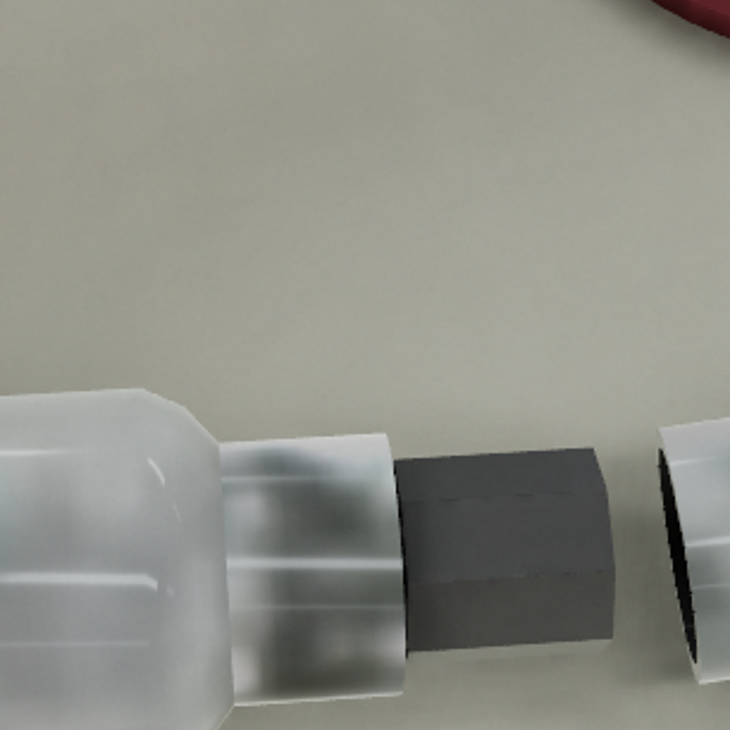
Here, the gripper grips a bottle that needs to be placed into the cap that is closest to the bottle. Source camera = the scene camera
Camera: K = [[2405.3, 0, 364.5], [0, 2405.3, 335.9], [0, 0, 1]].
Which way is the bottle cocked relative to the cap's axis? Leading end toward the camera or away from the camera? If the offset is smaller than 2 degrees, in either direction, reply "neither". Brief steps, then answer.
If it were straight, the bottle would be seen about 88° from end-on
It's seen about 81° from end-on
Its back end leans 88 - 81 = 7° toward the camera, so its leading end points away from the camera
Answer: away
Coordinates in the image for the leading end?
(597,549)
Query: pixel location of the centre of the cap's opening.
(677,555)
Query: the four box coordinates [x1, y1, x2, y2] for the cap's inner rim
[658, 447, 697, 664]
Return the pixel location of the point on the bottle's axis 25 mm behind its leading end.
(338,566)
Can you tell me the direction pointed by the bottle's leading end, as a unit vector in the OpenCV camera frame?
[1.00, -0.06, 0.07]
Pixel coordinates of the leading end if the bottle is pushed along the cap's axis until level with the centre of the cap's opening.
(676,537)
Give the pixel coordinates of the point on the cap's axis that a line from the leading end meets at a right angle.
(599,567)
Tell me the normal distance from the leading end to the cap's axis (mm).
3.4
